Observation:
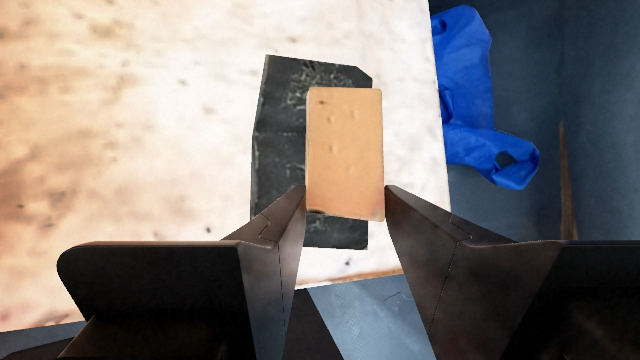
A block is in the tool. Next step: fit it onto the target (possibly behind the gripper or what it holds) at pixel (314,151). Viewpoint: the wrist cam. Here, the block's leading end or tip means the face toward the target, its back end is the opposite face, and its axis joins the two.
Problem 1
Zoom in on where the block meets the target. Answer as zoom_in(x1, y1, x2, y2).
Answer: zoom_in(160, 0, 520, 360)
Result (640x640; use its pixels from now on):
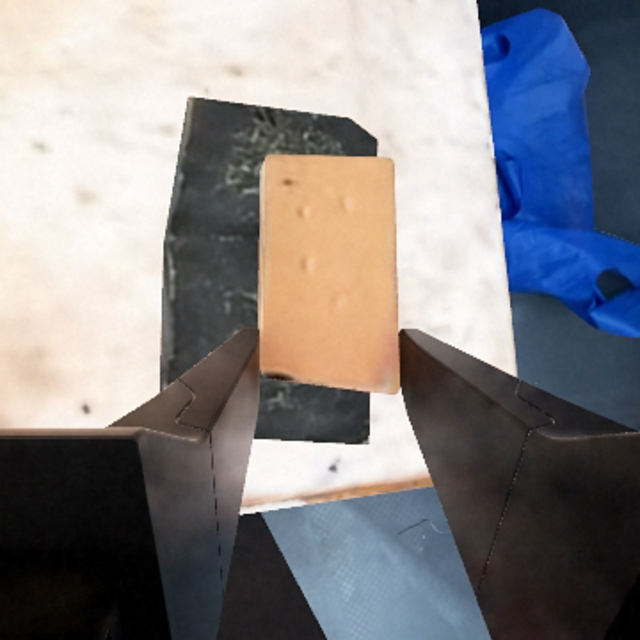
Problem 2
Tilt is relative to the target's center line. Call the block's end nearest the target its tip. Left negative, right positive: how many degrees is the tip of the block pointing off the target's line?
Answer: 10°
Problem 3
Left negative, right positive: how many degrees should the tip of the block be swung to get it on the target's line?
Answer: -10°
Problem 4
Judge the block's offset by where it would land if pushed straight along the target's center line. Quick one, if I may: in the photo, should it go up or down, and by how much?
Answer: Up, 4 mm
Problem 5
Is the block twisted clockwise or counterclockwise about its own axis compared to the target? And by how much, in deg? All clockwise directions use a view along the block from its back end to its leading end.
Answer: 2° counterclockwise
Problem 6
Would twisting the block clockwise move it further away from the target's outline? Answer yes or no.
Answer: No
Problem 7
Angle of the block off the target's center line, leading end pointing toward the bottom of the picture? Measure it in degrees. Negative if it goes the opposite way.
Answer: 5
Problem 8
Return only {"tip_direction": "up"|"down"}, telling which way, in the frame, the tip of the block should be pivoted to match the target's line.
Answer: {"tip_direction": "up"}
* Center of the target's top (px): [274, 269]
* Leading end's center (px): [320, 271]
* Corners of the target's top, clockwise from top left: [174, 85], [380, 122], [371, 444], [149, 444]
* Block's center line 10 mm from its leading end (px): [325, 261]
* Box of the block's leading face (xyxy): [257, 166, 383, 384]
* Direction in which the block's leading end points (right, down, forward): [-0.06, 0.16, 0.99]
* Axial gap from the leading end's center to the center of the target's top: 20 mm
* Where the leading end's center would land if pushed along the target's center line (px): [301, 282]
